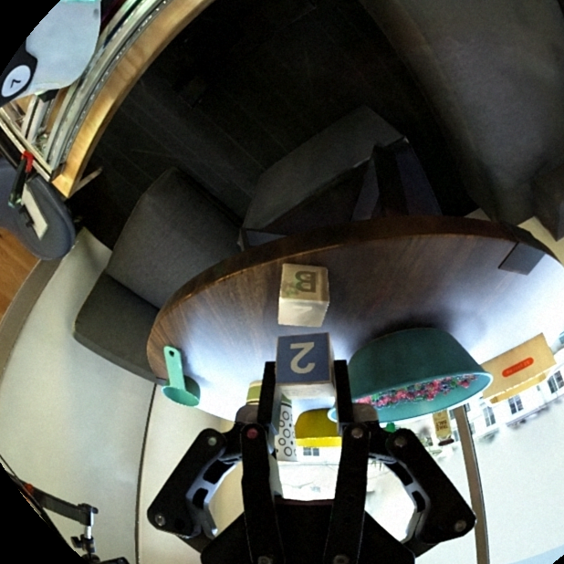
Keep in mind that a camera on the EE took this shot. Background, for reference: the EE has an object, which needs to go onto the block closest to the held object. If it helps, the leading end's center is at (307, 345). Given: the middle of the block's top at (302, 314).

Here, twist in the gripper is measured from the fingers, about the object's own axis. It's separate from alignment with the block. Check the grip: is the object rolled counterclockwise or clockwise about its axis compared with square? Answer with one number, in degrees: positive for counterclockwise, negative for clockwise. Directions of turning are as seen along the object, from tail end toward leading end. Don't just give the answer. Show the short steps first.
Across its leading end, its midline runs from (283, 347) to (332, 343)
Square in the fingers, that would run from (282, 345) to (332, 344)
So it's rolled about 6° counterclockwise
Answer: 6

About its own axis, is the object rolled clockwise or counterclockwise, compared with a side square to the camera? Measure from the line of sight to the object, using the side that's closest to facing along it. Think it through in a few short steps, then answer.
Across its leading end, its midline runs from (283, 347) to (332, 343)
Square to the camera, that would run from (282, 345) to (332, 345)
So it's rolled about 10° counterclockwise
Answer: Counterclockwise

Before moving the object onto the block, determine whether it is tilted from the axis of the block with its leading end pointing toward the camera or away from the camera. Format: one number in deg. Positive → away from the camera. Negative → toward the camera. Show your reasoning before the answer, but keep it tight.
Leading end at (307, 345)
20 mm back along its center line: (307, 376)
If it were straight, that would be at (307, 376)
The difference has a component of 0.1 px away from the camera
At about 0.61 px/mm, that's 0.1 / 0.61 = 0.2 mm
Its tail end leans asin(0.2 / 20) = 1° that way, so its leading end points toward the camera
Answer: -1

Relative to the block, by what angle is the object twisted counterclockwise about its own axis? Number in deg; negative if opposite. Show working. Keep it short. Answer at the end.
Across its leading end, its midline runs from (283, 347) to (332, 343)
Matched to the block, that would run from (282, 343) to (331, 346)
So it's rolled about 18° counterclockwise
Answer: 18

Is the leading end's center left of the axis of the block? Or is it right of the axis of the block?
Right

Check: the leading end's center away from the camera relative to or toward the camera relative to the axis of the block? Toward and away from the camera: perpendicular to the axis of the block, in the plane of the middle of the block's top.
Away

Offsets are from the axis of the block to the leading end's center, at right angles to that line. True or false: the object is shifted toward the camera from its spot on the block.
False

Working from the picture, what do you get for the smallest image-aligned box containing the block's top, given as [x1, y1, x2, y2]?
[277, 297, 329, 327]

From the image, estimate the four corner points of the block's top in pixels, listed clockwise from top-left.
(279, 297), (329, 302), (321, 327), (277, 324)

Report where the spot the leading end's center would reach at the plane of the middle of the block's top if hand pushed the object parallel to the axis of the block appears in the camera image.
(307, 317)

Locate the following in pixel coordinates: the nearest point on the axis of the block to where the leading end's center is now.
(301, 342)
